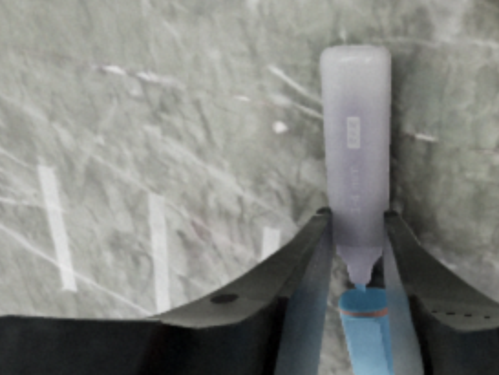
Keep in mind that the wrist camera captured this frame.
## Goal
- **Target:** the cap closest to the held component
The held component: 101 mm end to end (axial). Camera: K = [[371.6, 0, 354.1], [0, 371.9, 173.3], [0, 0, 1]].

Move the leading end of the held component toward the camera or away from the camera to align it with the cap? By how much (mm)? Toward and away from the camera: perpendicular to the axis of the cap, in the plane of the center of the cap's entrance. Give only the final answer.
Away, 0.2 mm
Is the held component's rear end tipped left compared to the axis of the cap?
No
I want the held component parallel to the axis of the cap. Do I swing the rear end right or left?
Left
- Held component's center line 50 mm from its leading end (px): [360, 188]
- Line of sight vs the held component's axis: 48°
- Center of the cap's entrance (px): [364, 299]
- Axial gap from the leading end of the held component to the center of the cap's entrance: 5.1 mm
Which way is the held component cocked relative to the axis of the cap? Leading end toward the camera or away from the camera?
Away
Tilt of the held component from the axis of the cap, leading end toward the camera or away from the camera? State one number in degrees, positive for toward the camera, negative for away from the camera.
-3
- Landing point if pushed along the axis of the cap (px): [364, 299]
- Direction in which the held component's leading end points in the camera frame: [0.02, 0.91, 0.41]
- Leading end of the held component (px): [362, 290]
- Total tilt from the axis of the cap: 8°
